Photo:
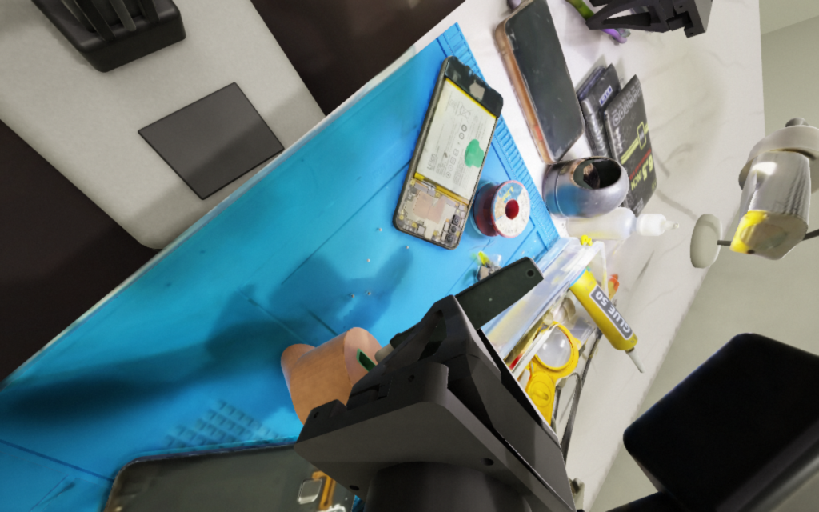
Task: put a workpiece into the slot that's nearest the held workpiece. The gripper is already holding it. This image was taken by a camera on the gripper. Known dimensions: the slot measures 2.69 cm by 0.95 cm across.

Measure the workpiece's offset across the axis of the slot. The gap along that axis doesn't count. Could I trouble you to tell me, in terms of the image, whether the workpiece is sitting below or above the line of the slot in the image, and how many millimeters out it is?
Below, 3 mm
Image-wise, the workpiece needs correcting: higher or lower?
Higher
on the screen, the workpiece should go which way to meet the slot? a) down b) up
b
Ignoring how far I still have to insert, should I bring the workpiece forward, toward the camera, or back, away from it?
I should bring it forward.
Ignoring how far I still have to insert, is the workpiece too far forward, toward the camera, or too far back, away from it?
It's too far back.
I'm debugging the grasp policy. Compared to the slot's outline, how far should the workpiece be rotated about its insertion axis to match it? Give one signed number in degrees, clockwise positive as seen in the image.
-22°
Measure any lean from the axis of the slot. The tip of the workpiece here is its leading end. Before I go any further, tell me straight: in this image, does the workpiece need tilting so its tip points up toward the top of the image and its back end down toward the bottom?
Yes
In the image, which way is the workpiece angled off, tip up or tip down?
Tip down
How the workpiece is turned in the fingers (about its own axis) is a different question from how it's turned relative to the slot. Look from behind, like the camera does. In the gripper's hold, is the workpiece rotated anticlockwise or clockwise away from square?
It's rotated clockwise by 16 degrees.
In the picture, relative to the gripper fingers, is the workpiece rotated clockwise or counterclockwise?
It's rotated clockwise.
